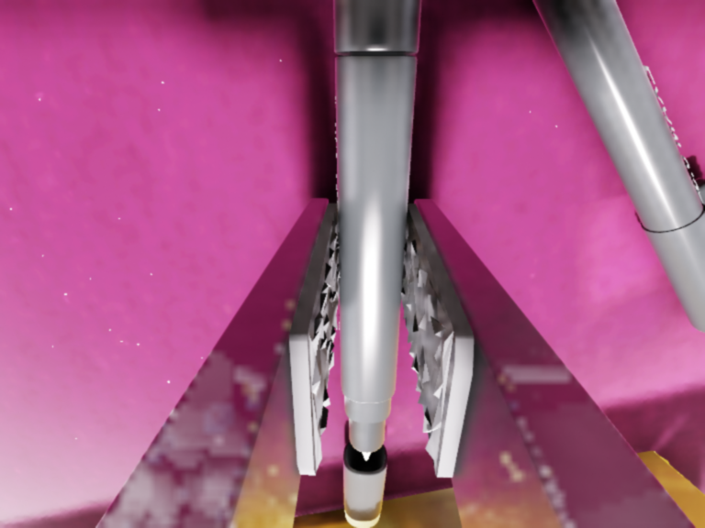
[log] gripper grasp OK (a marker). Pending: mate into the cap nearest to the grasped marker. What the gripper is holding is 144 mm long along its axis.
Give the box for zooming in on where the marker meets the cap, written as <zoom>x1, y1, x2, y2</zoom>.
<zoom>300, 370, 440, 510</zoom>
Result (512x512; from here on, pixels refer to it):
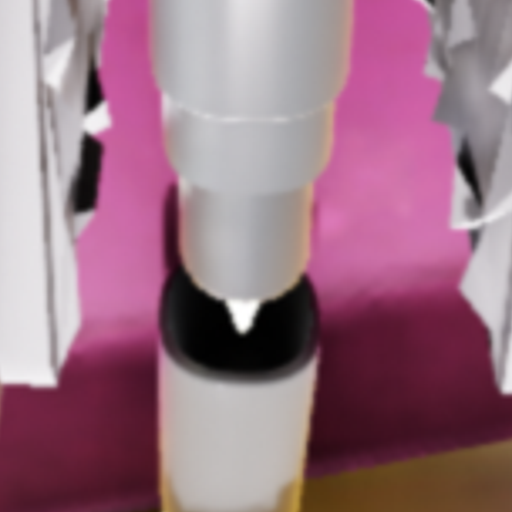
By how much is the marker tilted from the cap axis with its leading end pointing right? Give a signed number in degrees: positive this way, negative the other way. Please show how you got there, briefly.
Leading end at (242, 325)
30 mm back along its center line: (249, 44)
If it were straight, that would be at (258, 37)
The difference has a component of 9.2 px left
At about 13.77 px/mm, that's 9.2 / 13.77 = 0.7 mm
Its tail end leans asin(0.7 / 30) = 1° that way, so its leading end points right
So: 1
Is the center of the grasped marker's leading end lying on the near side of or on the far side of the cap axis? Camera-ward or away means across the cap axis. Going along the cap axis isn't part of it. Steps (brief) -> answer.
Leading end at (242, 325), cap at (239, 308)
Gap along the axis ≈ 0.9 mm
Pushed straight in, it lands at (242, 333)
Its miss has a component of 24.4 px to the near side
Scale that way ≈ 10.48 px/mm
Offset = 24.4 / 10.48 = 2.3 mm
So: near side
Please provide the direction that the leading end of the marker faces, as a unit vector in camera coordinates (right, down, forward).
[0.00, 0.90, 0.44]
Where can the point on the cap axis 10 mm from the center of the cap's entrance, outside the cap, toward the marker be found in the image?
(244, 221)
